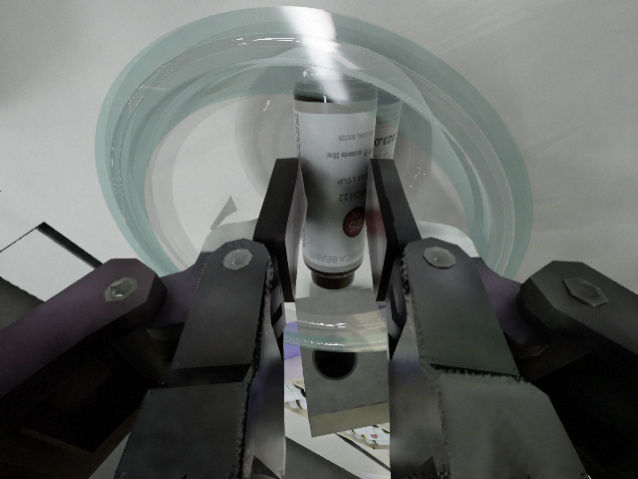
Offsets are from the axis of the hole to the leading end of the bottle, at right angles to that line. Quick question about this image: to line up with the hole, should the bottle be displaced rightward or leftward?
It should be displaced rightward.
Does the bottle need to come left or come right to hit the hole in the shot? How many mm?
Right, 2 mm
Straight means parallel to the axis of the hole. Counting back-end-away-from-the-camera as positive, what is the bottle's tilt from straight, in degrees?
11 degrees
